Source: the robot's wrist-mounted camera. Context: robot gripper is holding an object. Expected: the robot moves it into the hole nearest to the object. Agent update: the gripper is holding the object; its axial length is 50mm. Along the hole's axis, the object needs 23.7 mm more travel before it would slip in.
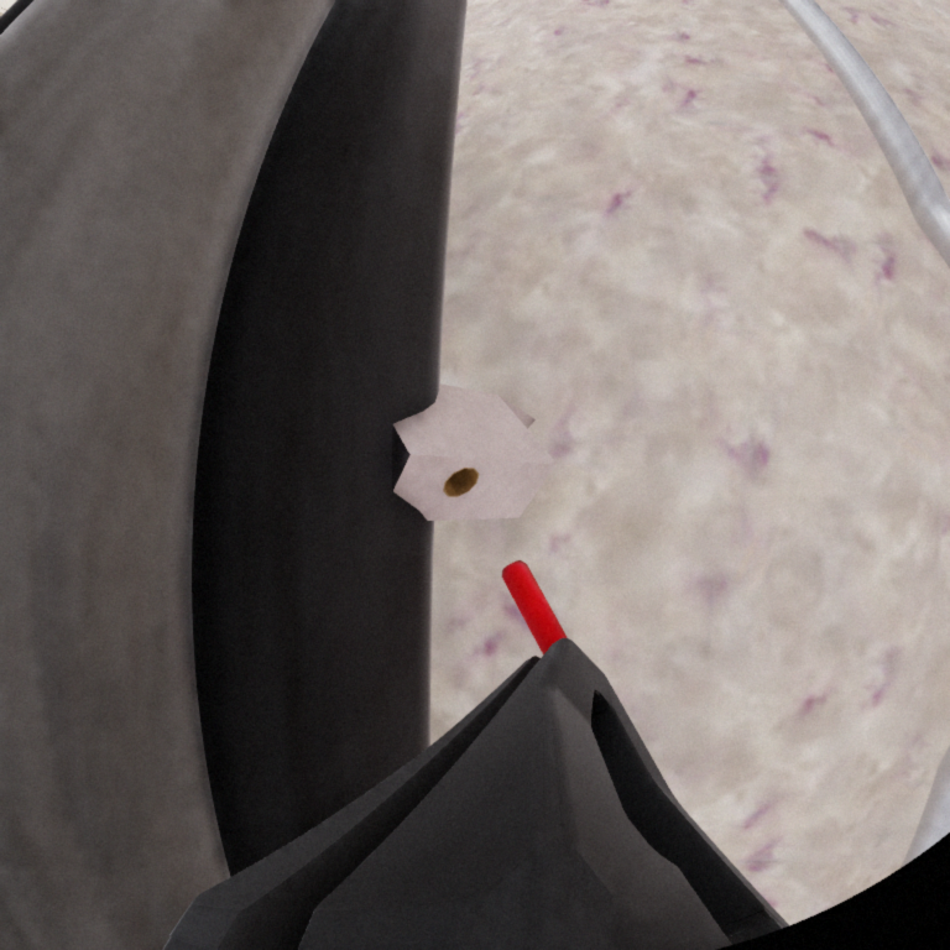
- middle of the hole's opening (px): (461, 482)
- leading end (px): (510, 563)
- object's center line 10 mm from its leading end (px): (532, 603)
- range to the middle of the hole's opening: 11.3 cm
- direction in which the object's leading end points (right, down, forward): [-0.44, -0.80, 0.41]
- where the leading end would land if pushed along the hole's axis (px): (463, 489)
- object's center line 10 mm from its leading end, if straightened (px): (533, 599)
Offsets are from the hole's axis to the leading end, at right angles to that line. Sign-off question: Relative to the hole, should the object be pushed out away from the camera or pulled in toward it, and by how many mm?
In toward the camera, 3 mm
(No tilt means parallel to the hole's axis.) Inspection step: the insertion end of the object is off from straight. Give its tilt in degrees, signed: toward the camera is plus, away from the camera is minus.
12°
